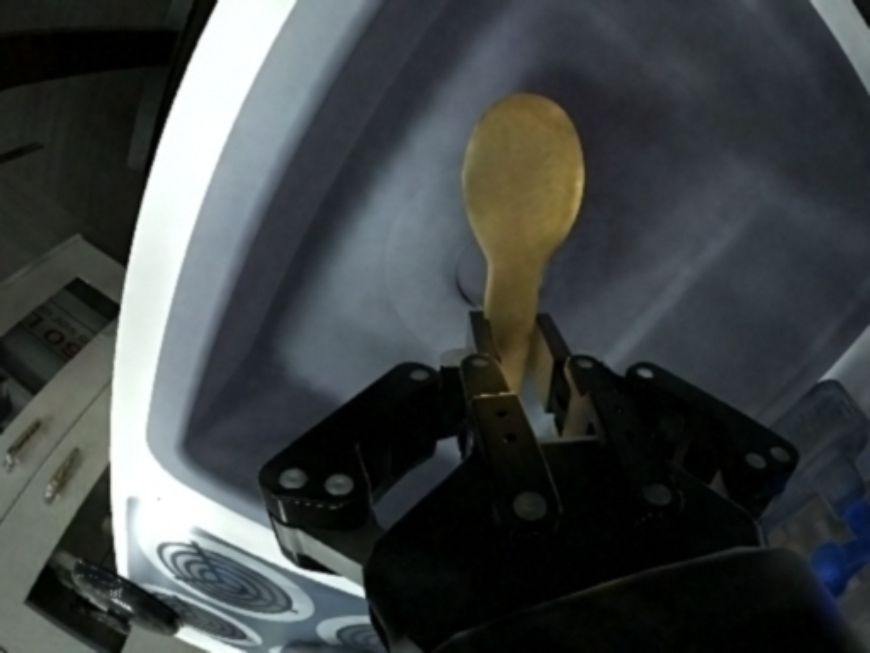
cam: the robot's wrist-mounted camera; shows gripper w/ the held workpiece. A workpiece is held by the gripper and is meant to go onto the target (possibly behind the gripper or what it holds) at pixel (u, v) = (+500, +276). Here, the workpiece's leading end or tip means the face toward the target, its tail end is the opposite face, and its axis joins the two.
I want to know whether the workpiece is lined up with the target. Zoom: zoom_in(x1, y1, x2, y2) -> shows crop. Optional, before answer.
zoom_in(290, 0, 830, 540)
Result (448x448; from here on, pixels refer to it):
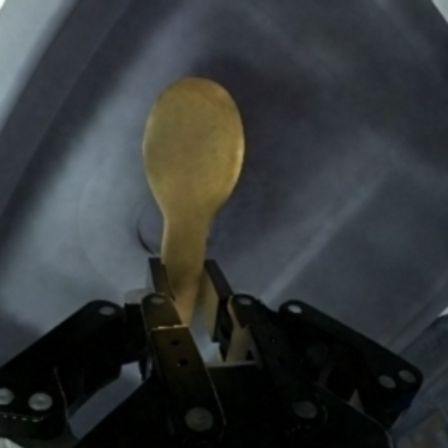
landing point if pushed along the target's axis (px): [176, 241]
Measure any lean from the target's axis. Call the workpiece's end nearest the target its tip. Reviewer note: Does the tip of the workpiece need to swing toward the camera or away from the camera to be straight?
The tip needs to swing 2° toward the camera.
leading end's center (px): [178, 258]
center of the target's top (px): [174, 229]
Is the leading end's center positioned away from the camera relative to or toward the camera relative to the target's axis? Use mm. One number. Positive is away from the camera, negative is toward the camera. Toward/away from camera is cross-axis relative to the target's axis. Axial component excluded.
7.0
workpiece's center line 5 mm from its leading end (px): [179, 263]
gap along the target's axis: 17.0 mm
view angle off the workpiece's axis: 28°
